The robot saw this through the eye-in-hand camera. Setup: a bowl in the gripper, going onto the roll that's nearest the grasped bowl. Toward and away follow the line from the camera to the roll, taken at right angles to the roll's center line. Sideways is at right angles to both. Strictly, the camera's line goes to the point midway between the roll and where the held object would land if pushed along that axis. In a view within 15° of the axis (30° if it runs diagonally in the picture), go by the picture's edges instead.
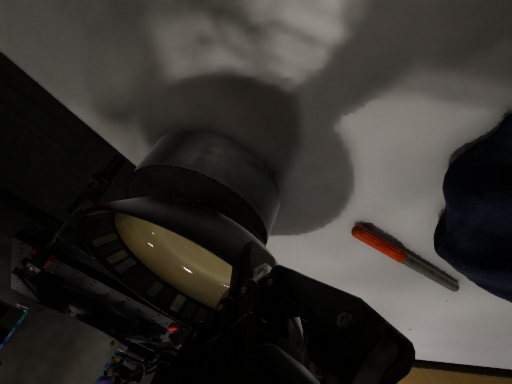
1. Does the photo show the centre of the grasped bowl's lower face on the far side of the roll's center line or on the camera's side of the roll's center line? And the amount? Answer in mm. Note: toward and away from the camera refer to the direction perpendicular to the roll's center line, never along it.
12.8 mm to the camera's side
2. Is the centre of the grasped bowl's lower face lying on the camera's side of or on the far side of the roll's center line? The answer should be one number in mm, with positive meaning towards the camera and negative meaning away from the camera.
12.8
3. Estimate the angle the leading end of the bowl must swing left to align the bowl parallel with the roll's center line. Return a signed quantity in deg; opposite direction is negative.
7
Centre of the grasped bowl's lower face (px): (220, 237)
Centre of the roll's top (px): (195, 220)
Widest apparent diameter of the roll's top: 153 px
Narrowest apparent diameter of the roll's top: 73 px
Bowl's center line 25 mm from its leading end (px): (207, 259)
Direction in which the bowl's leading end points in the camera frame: [0.40, -0.68, 0.61]
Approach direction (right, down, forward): [0.30, -0.73, 0.61]
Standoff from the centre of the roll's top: 11.9 mm
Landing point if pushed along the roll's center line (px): (225, 226)
